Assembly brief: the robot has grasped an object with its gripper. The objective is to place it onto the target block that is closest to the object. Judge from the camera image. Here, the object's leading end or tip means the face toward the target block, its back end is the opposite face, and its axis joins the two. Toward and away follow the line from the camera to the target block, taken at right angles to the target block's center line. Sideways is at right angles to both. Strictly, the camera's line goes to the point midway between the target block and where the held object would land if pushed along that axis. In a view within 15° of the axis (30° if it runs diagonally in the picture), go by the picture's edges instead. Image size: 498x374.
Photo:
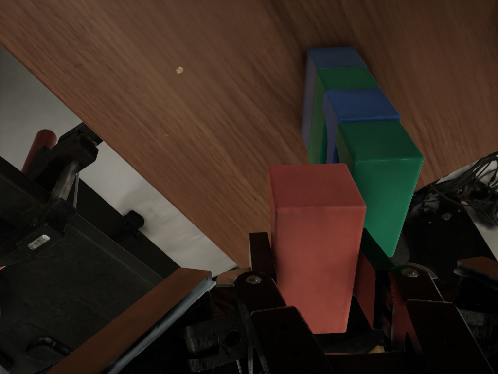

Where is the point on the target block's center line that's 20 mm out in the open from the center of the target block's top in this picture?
[392, 249]

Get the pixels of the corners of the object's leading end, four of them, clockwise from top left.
[267, 164], [345, 161], [331, 280], [266, 282]

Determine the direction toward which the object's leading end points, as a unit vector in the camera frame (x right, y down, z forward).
[-0.04, -0.52, 0.85]

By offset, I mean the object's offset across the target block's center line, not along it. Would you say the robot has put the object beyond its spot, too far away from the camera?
No

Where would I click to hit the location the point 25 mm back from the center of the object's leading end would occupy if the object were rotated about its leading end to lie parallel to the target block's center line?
[315, 275]

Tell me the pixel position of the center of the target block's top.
[376, 214]

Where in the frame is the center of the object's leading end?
[302, 227]

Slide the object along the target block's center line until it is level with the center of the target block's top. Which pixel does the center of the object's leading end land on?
[298, 212]

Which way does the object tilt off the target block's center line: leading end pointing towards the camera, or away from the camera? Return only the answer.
Away

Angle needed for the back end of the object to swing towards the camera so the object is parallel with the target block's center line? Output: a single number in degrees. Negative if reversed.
-8.4
